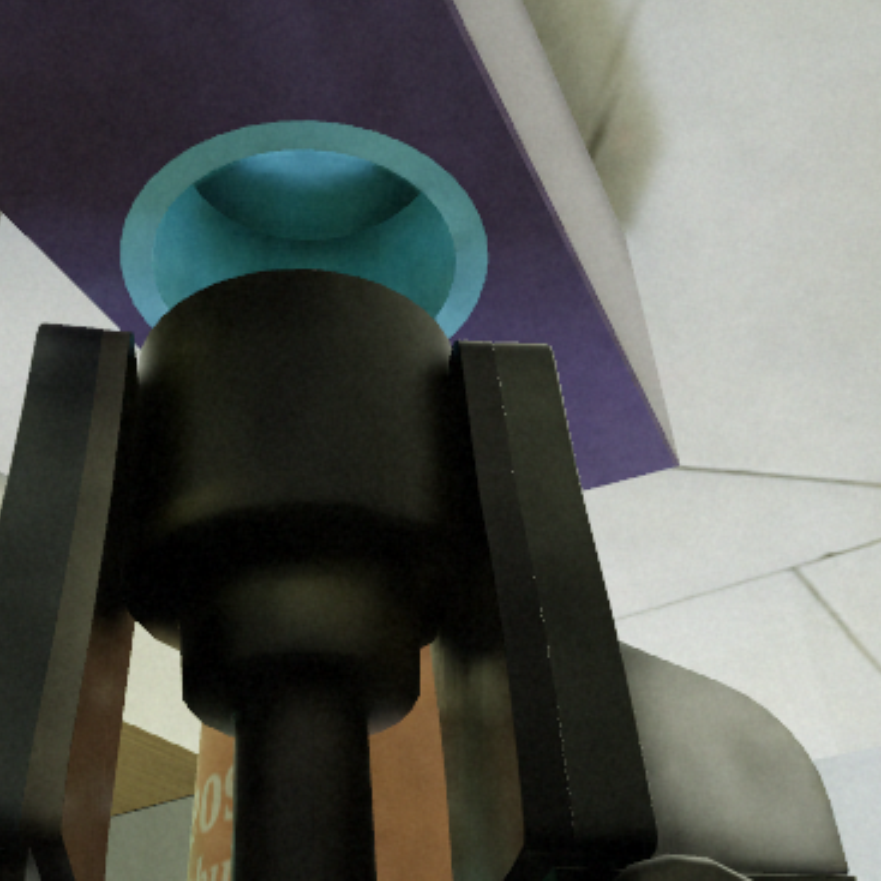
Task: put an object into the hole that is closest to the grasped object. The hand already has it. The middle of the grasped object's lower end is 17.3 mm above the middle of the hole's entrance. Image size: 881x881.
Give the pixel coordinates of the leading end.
(296, 378)
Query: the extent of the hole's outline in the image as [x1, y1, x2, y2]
[151, 150, 455, 370]
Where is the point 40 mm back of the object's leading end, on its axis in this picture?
(288, 877)
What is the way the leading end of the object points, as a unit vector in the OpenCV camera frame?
[0.01, -0.77, 0.63]
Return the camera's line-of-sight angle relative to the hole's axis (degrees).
44 deg
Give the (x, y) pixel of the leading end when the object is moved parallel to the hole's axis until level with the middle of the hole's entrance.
(302, 239)
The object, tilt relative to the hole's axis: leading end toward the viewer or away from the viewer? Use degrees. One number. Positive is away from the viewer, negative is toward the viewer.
1
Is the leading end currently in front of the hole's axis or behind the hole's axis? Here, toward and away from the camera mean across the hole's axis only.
In front
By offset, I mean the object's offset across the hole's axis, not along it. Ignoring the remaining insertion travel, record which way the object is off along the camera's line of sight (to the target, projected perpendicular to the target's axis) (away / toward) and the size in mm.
Toward, 4 mm
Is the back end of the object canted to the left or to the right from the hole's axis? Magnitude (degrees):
Right, 1 deg
